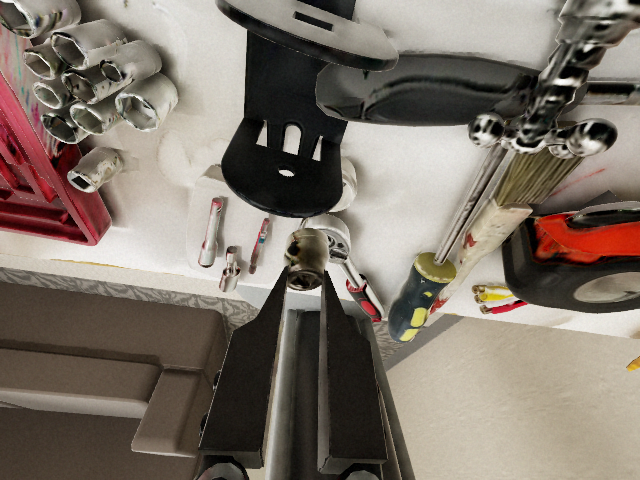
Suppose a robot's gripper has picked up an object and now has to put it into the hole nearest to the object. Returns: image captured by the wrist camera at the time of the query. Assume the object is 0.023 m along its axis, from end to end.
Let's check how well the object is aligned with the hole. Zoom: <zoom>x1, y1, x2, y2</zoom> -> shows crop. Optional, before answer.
<zoom>210, 130, 400, 320</zoom>
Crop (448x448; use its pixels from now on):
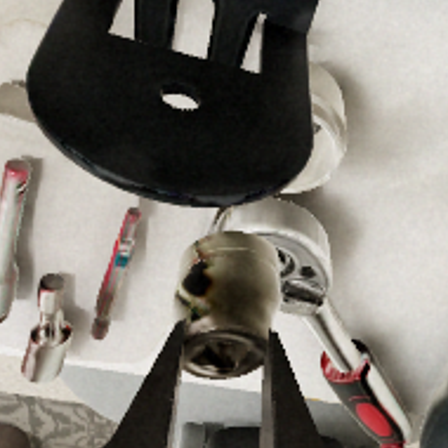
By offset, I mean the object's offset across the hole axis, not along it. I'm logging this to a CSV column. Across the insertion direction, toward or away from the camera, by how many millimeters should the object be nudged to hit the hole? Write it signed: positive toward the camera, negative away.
4.8
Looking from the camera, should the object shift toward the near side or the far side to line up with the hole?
Near side
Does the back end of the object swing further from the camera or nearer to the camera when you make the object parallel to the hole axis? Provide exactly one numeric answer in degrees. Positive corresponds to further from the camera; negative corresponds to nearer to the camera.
1
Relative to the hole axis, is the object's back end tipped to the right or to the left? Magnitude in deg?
Right, 1°
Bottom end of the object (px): (229, 262)
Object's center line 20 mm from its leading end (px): (222, 347)
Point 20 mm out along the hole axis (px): (287, 215)
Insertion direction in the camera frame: [0.04, -0.75, 0.67]
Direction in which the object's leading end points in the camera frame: [0.02, -0.74, 0.67]
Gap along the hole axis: 29.1 mm
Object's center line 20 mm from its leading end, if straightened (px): (221, 348)
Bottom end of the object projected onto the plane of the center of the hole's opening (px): (238, 167)
